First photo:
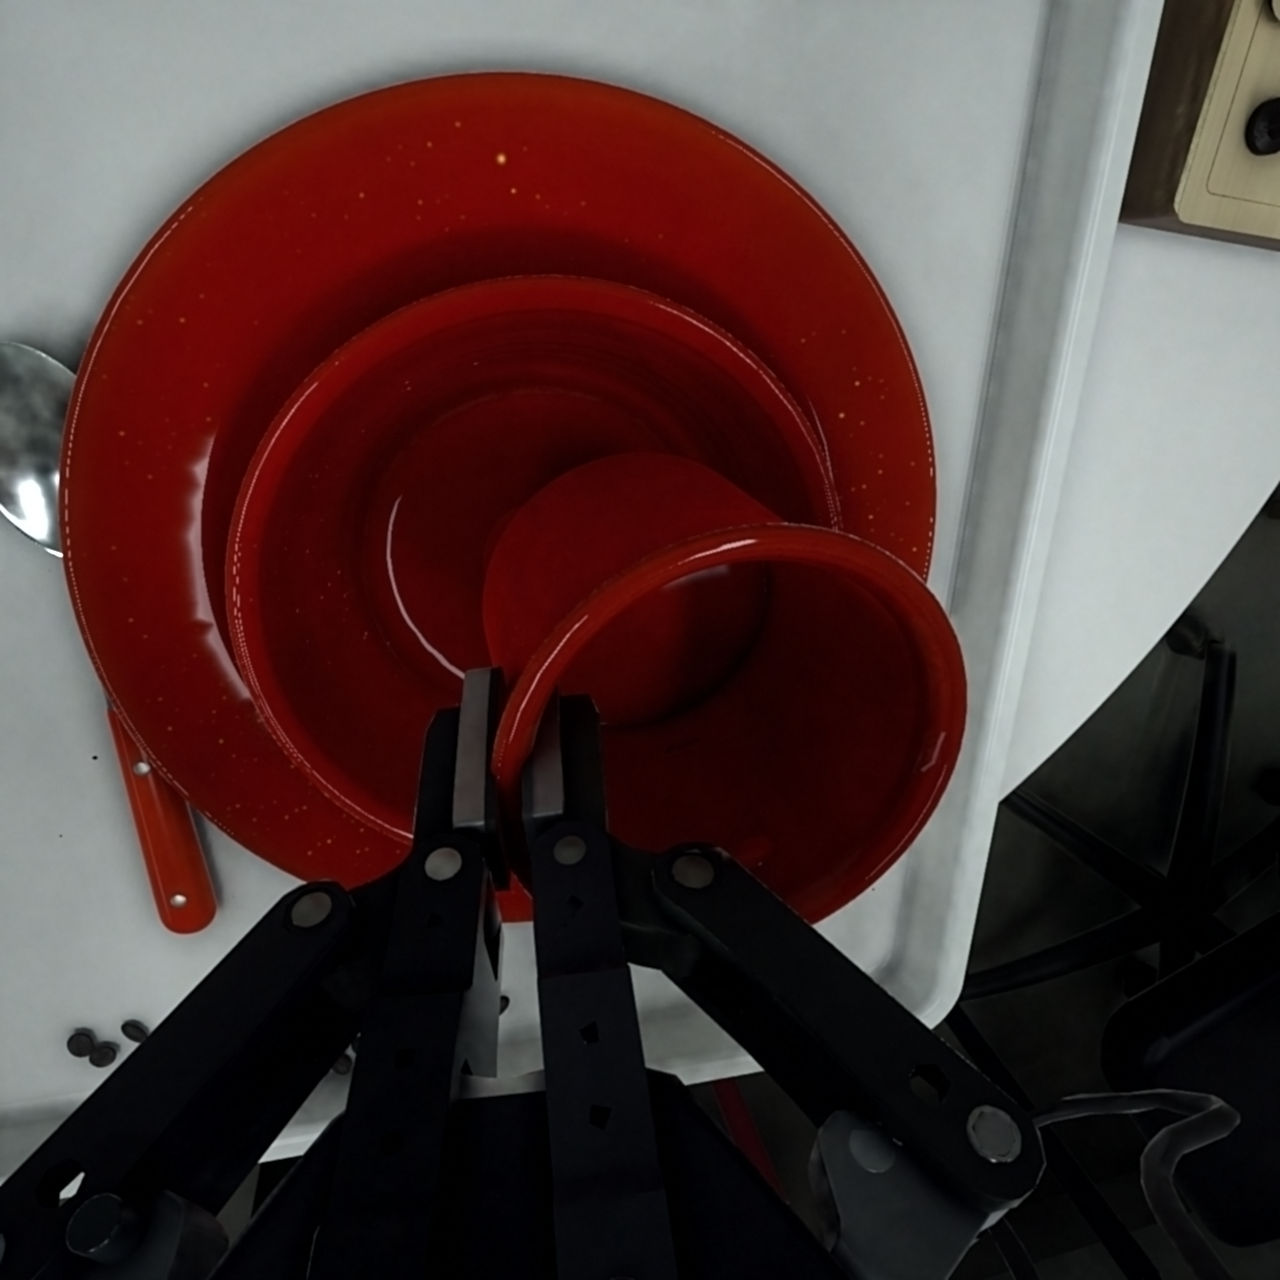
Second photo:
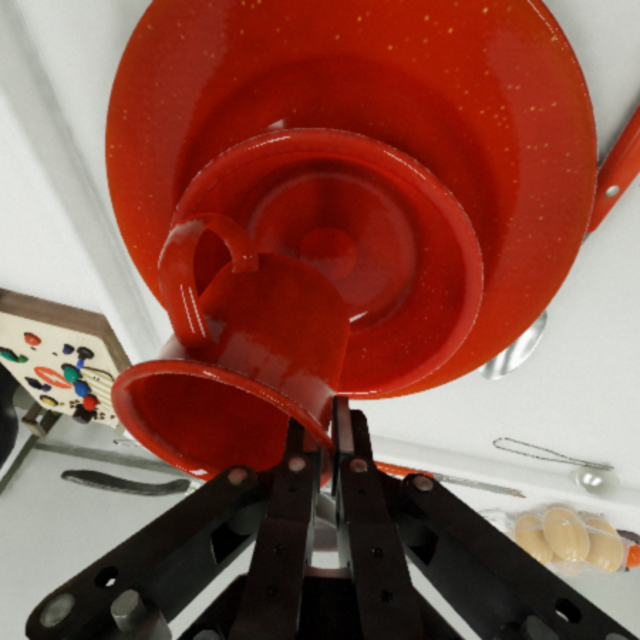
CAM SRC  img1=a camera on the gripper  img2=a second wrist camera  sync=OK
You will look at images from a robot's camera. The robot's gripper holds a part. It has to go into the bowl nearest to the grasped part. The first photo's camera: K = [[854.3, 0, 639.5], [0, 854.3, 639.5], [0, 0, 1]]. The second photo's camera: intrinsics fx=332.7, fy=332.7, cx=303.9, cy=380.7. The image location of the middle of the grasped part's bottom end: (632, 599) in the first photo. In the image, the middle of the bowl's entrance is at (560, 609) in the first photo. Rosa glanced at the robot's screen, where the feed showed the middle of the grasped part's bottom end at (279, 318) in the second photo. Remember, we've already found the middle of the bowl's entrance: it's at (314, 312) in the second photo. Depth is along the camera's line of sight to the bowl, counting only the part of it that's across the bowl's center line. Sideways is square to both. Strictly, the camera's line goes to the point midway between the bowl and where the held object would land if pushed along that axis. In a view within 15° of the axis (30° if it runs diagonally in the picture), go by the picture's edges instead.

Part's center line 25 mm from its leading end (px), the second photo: (265, 349)
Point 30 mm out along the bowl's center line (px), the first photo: (578, 652)
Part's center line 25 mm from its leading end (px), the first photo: (658, 638)
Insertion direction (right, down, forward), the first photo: [-0.22, -0.37, 0.90]
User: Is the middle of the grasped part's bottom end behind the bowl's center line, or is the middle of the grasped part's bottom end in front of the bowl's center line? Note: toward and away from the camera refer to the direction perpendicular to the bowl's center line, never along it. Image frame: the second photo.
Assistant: Behind
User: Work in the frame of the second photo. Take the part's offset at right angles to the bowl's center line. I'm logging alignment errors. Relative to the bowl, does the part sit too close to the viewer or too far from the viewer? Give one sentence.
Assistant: It sits too far from the viewer.
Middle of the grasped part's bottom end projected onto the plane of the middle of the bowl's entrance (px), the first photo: (627, 591)
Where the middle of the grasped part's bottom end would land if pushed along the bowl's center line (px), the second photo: (282, 311)
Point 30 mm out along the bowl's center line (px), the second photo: (303, 351)
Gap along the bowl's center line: 6 mm
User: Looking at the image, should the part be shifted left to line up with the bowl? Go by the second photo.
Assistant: No
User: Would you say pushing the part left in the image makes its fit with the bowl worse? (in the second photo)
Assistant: Yes
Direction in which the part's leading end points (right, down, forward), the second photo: [0.23, -0.74, 0.64]
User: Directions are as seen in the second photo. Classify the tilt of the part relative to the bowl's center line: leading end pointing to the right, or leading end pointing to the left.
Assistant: Right
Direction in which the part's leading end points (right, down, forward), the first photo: [-0.26, -0.42, 0.87]
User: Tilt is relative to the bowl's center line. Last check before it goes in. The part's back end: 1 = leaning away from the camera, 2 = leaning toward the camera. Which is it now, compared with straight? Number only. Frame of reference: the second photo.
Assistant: 2
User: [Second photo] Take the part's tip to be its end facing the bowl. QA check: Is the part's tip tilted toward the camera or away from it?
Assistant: The tip is tilted 3° away from the camera.
